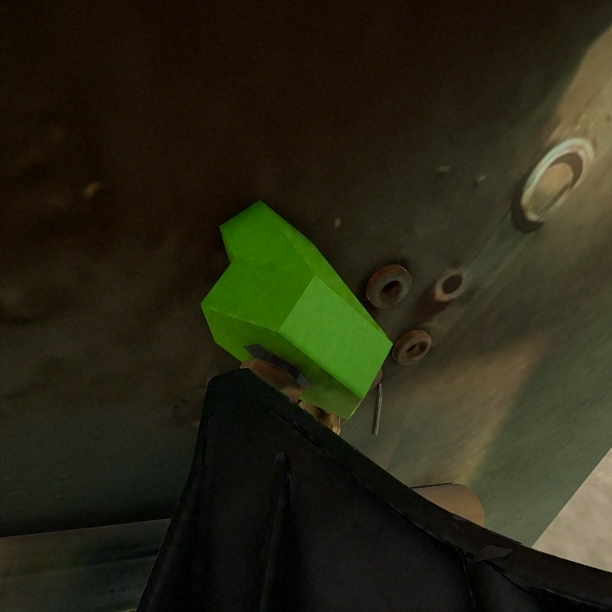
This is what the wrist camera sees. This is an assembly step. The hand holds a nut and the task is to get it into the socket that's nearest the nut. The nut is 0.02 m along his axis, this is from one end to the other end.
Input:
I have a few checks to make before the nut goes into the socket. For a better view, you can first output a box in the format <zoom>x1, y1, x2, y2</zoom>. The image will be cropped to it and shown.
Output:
<zoom>220, 300, 330, 410</zoom>
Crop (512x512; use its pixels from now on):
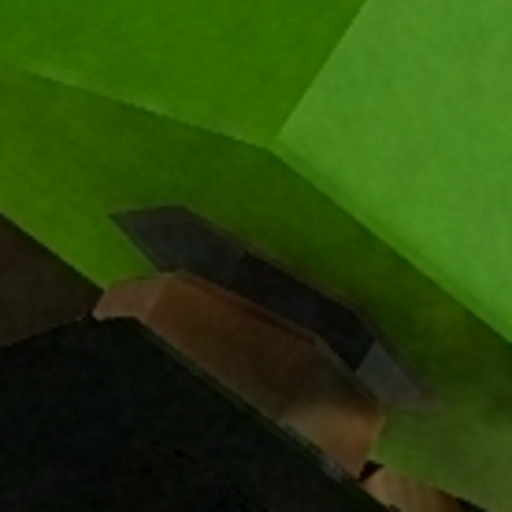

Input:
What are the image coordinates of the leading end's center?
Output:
[254, 336]

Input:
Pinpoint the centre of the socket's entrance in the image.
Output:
[274, 311]

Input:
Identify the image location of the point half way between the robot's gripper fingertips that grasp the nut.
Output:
[250, 385]

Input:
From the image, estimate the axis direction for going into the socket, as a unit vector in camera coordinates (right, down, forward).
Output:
[0.50, -0.78, 0.37]

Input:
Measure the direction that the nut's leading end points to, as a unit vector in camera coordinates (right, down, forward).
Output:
[0.43, -0.82, 0.38]

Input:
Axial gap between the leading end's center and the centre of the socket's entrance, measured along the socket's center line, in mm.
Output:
2.5 mm

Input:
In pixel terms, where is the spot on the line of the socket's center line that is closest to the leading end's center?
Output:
[253, 343]

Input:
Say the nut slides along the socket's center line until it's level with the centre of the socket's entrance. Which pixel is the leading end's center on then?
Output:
[275, 302]

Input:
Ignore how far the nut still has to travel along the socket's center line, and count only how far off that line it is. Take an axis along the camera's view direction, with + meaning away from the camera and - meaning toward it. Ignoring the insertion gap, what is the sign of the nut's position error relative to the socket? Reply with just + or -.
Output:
-
